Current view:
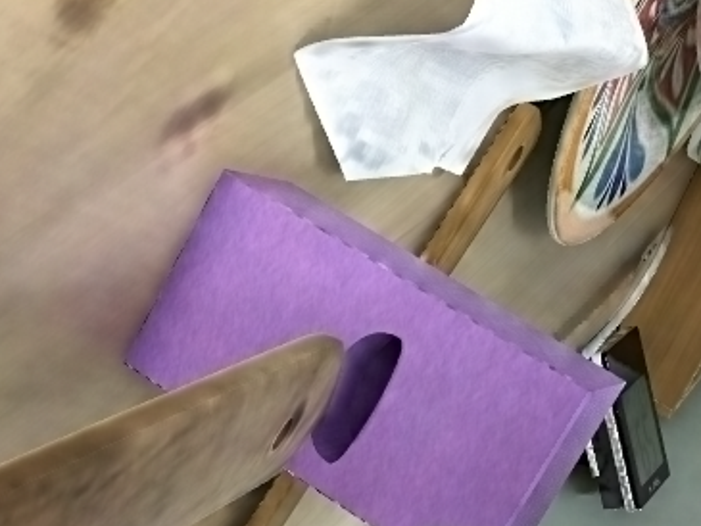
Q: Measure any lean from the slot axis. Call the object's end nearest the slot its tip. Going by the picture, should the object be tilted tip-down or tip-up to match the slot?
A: tip-down
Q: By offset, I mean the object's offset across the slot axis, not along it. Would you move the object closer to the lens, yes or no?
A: No
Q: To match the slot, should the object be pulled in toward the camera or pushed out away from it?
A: Pushed out
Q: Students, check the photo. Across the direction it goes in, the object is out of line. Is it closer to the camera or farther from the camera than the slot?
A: Closer
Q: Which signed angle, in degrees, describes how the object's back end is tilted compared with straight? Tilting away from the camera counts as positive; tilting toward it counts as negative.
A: -2°
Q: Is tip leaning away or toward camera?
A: away
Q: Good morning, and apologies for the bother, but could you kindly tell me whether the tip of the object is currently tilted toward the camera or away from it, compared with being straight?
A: Away
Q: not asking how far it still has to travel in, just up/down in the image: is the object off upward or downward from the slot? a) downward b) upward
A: b
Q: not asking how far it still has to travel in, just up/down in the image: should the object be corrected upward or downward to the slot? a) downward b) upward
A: a
